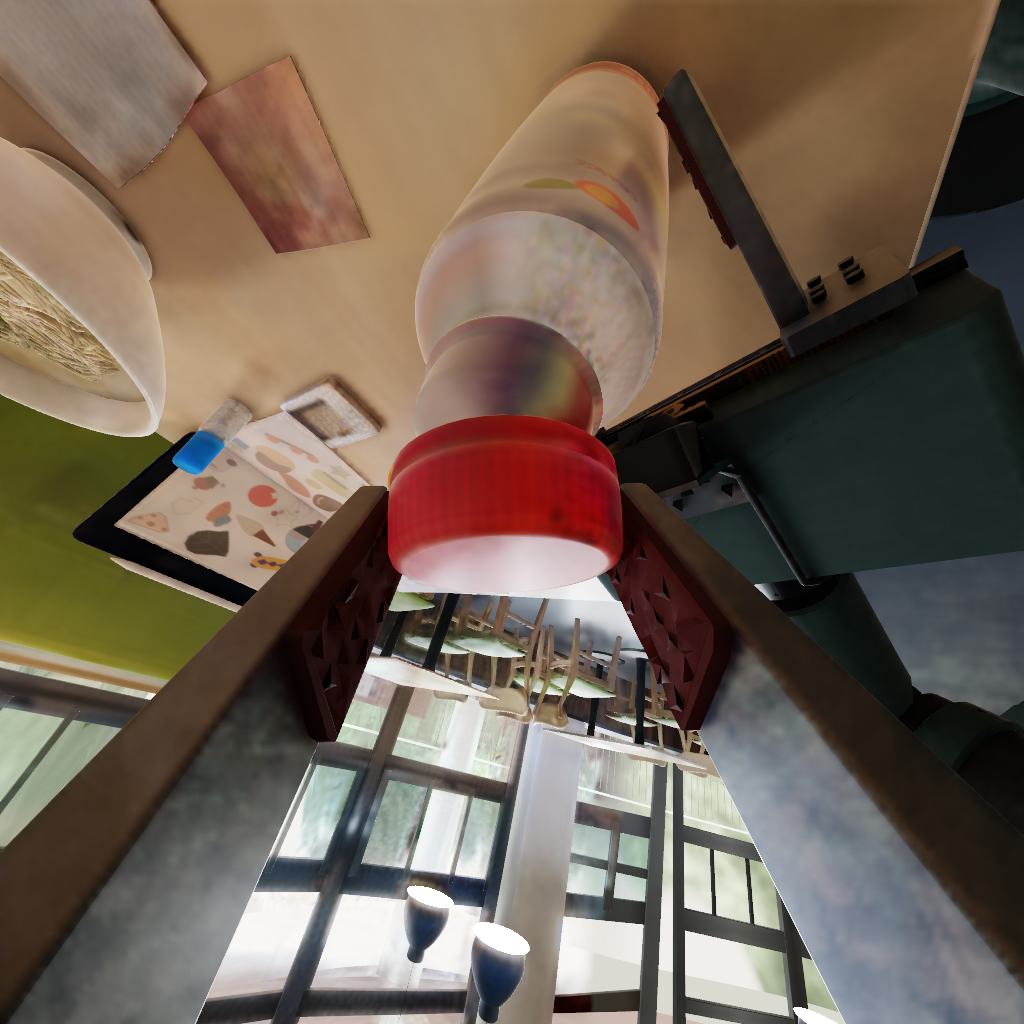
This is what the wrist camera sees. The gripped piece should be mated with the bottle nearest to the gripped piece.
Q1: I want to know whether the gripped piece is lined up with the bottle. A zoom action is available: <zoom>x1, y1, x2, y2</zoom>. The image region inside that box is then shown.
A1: <zoom>300, 280, 650, 630</zoom>
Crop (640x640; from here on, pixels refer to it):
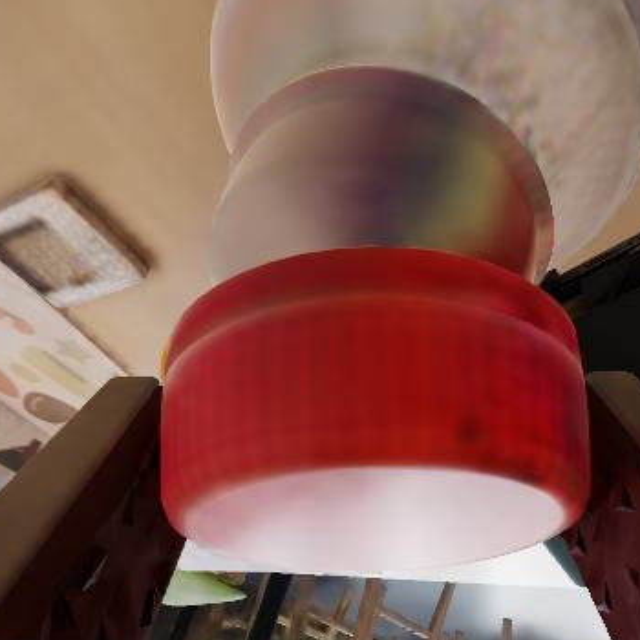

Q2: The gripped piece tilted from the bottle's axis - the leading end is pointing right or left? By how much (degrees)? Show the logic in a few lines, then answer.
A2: Leading end at (374, 370)
10 mm back along its center line: (376, 460)
If it were straight, that would be at (349, 451)
The difference has a component of 28.8 px right
At about 10.25 px/mm, that's 28.8 / 10.25 = 2.8 mm
Its tail end leans asin(2.8 / 10) = 16° that way, so its leading end points left
Final answer: left, 16 deg

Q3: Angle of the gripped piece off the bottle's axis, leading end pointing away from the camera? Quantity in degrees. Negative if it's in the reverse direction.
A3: -5

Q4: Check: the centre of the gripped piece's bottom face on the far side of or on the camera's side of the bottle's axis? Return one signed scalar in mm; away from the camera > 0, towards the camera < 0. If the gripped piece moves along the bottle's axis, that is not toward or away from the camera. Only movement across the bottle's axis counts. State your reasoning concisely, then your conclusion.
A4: Leading end at (374, 370), bottle at (360, 306)
Gap along the axis ≈ 8.4 mm
Pushed straight on, it lands at (392, 311)
Its miss has a component of 5.2 px towards the camera
Scale that way ≈ 5.93 px/mm
Offset = 5.2 / 5.93 = 0.9 mm
Final answer: -0.9

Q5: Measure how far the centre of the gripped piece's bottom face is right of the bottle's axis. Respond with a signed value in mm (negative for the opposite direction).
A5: 3.6

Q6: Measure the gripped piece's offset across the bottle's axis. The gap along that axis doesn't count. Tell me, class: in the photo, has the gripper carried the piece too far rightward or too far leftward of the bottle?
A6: It has carried it too far rightward.
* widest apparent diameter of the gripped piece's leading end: 407 px
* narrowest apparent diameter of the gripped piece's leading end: 202 px
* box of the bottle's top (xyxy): [204, 165, 523, 400]
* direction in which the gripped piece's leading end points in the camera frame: [-0.03, -0.91, 0.41]
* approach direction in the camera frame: [0.23, -0.82, 0.53]
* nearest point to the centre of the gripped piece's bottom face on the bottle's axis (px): (340, 364)
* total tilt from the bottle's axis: 17 deg
